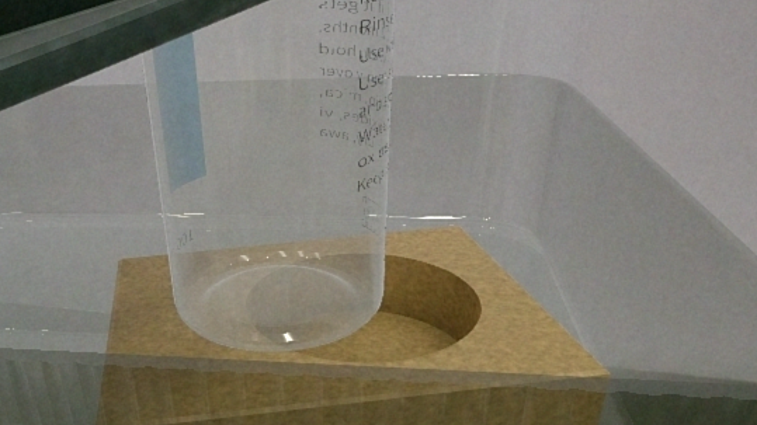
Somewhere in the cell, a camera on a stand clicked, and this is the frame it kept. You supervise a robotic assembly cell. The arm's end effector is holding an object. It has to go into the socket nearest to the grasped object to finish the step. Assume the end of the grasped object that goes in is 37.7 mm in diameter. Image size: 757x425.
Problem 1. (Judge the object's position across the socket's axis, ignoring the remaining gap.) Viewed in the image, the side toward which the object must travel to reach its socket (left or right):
Right

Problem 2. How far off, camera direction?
4.0 mm too close to the camera.
